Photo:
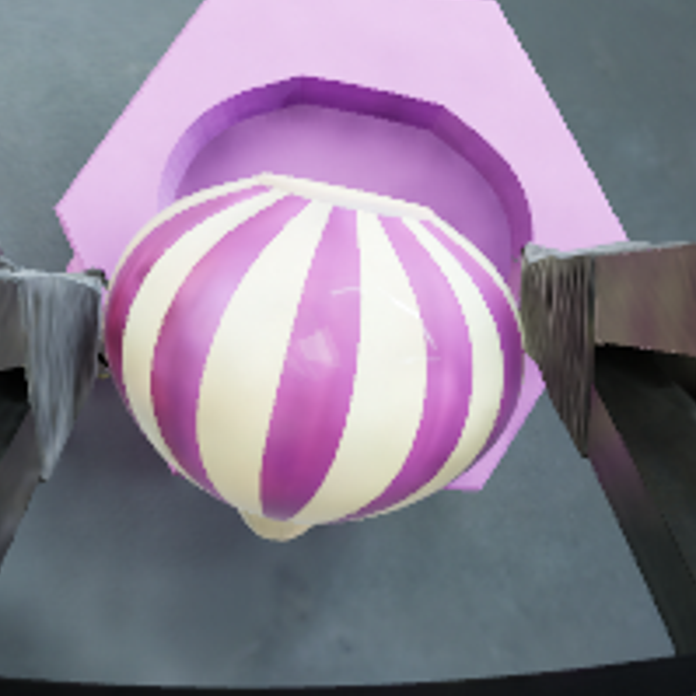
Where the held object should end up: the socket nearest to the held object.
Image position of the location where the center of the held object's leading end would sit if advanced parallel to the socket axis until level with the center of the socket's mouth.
(311, 347)
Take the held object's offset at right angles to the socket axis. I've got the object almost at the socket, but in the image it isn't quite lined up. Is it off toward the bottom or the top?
bottom
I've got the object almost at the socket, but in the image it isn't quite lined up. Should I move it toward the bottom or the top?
top
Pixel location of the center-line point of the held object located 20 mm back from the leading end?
(312, 387)
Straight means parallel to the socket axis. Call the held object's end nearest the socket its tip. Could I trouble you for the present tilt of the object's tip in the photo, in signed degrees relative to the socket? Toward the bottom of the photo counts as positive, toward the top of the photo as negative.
-17°
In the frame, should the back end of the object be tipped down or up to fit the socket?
up
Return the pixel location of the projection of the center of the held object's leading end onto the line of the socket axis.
(351, 205)
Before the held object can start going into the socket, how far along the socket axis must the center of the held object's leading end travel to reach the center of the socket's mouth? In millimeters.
Can't tell exactly when looking along the axis: roughly 8 to 26 mm. A look from the side would help.
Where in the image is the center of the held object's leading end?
(313, 343)
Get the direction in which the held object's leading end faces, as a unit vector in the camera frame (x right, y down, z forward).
[-0.01, -0.04, 1.00]
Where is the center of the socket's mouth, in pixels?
(344, 228)
